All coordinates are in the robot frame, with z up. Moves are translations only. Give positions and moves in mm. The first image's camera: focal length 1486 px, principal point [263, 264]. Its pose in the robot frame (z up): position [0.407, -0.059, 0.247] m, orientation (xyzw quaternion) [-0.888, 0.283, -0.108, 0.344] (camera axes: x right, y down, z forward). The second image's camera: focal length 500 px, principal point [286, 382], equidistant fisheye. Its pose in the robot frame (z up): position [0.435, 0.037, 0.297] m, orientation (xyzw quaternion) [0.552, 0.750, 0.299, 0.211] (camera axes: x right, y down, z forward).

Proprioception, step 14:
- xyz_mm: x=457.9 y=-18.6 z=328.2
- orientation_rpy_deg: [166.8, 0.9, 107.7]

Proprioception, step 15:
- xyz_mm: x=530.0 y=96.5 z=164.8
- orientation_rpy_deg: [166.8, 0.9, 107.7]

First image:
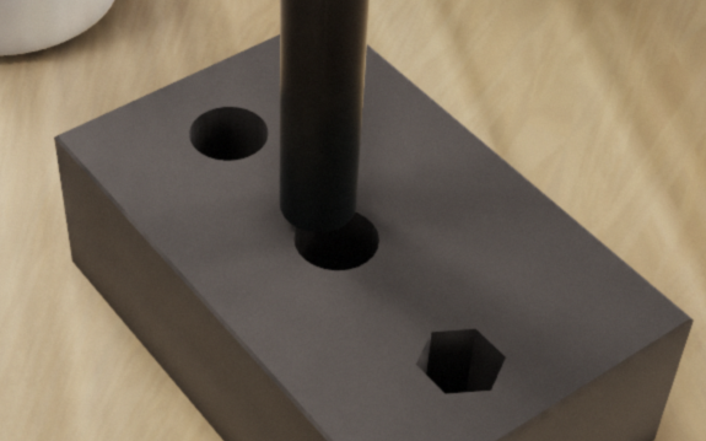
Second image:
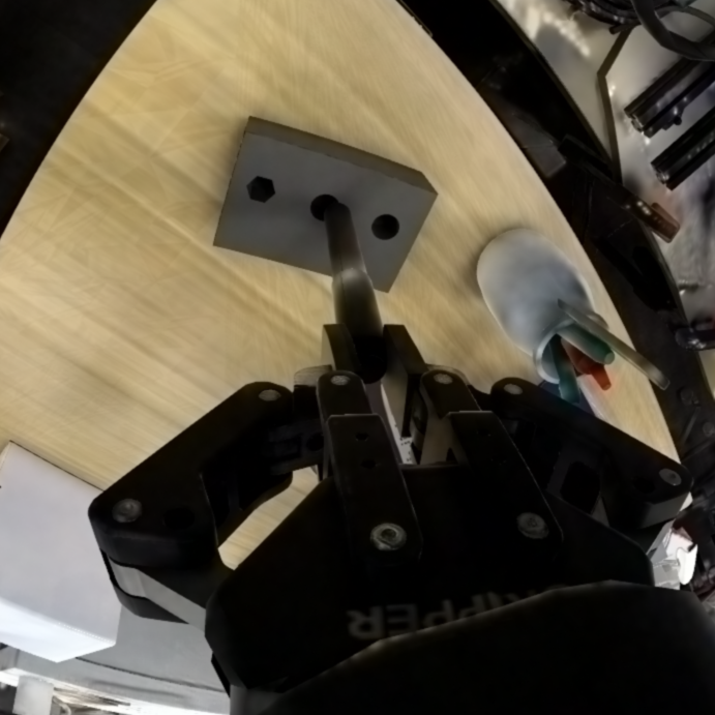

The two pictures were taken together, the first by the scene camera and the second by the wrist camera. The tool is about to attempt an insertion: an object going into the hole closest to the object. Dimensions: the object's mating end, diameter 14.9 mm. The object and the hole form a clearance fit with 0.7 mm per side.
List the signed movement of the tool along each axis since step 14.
x=72.1 y=115.1 z=-163.4
